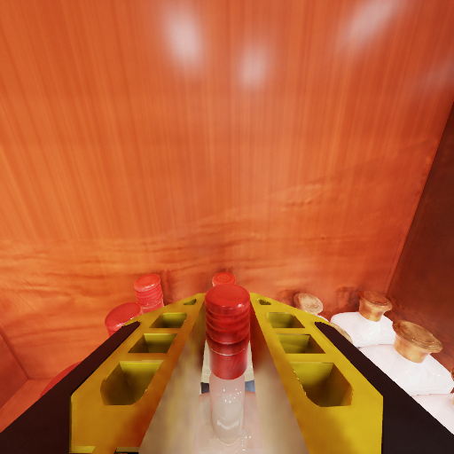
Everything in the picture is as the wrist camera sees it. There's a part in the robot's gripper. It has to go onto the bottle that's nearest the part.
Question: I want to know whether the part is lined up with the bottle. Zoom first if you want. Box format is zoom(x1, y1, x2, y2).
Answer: zoom(130, 260, 310, 440)
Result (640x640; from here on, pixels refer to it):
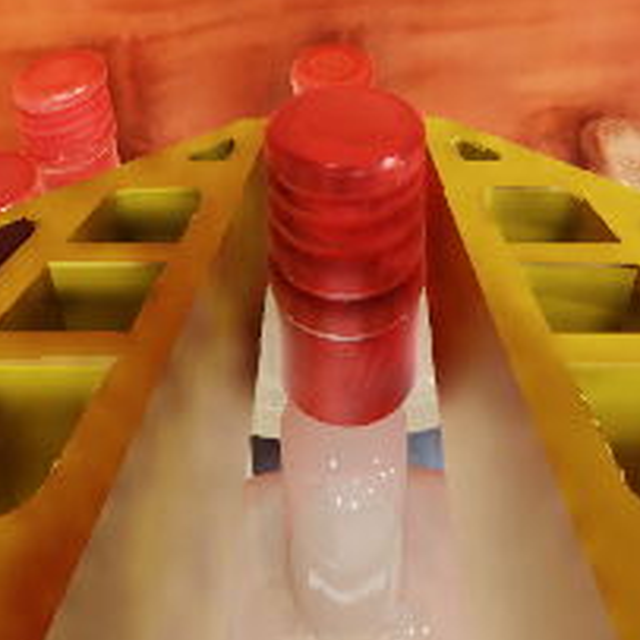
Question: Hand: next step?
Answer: Swing the part's tail end 11° toward the camera, pivoting on its lower end. Move the part 1 mm left and 4 mm toward the camera. Then guide it straight on.
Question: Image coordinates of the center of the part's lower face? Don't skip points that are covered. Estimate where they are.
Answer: (348, 355)
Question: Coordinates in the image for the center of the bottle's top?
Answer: (343, 427)
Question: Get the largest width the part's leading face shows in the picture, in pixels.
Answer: 143
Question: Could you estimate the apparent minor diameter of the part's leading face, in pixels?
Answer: 136
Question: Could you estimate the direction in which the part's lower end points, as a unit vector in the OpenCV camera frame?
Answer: [0.01, 0.99, 0.12]
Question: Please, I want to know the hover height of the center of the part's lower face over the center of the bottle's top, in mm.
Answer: 9
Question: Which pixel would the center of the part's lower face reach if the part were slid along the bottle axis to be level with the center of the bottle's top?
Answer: (349, 397)
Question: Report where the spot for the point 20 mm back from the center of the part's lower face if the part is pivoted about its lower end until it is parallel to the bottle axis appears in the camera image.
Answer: (345, 251)
